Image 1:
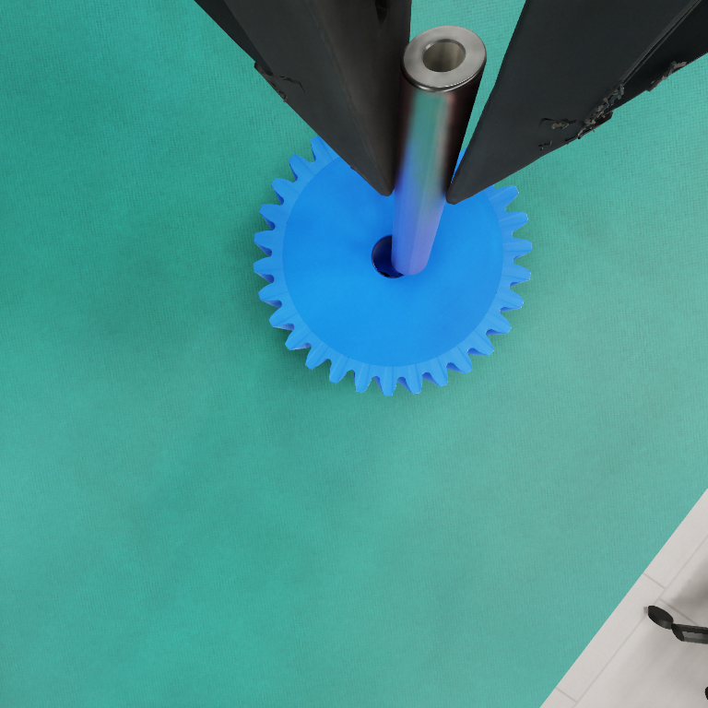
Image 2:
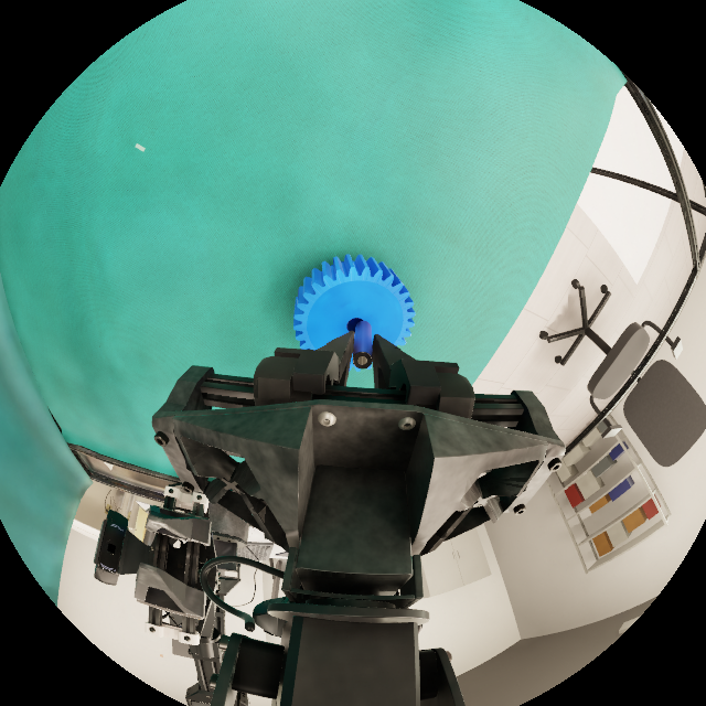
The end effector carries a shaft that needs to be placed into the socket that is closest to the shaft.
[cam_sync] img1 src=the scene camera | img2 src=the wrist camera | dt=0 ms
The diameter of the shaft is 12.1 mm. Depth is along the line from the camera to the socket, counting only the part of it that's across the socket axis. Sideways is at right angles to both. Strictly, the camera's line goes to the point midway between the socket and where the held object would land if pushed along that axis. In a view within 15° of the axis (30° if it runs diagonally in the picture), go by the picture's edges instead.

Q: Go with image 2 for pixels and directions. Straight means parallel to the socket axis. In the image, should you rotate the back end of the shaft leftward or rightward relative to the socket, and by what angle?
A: Rightward, 7°
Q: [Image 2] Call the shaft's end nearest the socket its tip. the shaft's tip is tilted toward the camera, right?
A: no
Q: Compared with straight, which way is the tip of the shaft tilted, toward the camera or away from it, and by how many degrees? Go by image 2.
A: Away from the camera, 14°
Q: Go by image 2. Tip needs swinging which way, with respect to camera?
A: Toward the camera.
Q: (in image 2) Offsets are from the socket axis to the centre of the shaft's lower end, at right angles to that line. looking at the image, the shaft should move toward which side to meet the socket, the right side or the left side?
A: the left side
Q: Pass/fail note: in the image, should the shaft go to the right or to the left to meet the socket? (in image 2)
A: To the left
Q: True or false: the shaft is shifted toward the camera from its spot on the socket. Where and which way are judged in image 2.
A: False
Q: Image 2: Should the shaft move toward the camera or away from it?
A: toward
